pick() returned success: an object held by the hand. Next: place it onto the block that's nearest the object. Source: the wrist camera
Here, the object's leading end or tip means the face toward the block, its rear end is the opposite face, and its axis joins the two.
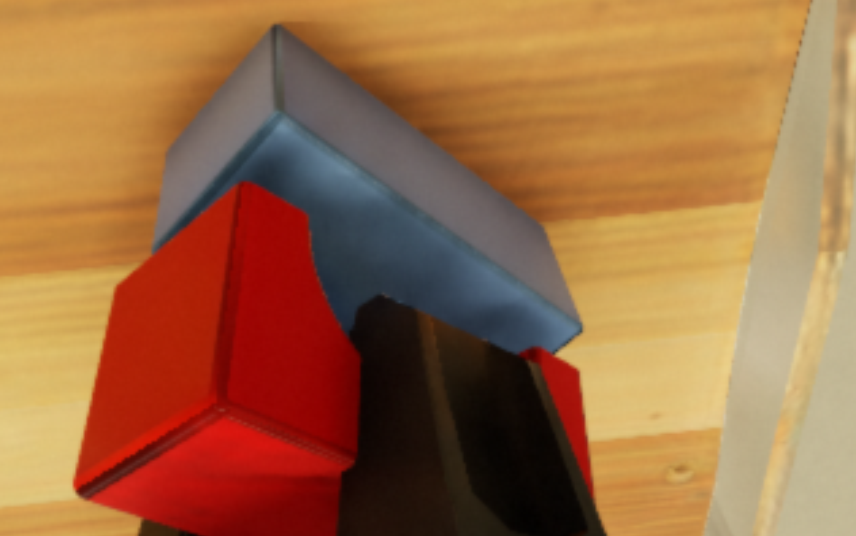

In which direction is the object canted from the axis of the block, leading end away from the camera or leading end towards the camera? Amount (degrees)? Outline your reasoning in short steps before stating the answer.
Leading end at (361, 331)
10 mm back along its center line: (359, 394)
If it were straight, that would be at (367, 381)
The difference has a component of 13.7 px away from the camera
At about 5.45 px/mm, that's 13.7 / 5.45 = 2.5 mm
Its rear end leans asin(2.5 / 10) = 14° that way, so its leading end points towards the camera
Answer: Towards, 14°

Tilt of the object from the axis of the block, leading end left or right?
Right

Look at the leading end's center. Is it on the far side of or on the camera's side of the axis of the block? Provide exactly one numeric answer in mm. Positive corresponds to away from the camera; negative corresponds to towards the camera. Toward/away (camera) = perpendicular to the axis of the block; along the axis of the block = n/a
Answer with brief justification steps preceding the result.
Leading end at (361, 331), block at (381, 296)
Gap along the axis ≈ 8.4 mm
Pushed straight on, it lands at (356, 293)
Its miss has a component of 7.0 px towards the camera
Scale that way ≈ 5.33 px/mm
Offset = 7.0 / 5.33 = 1.3 mm
Answer: -1.3
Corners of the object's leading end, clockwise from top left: (111, 287), (243, 175), (582, 370), (441, 437)
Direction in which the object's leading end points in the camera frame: [0.01, -0.81, 0.58]
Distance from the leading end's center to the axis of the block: 3.8 mm
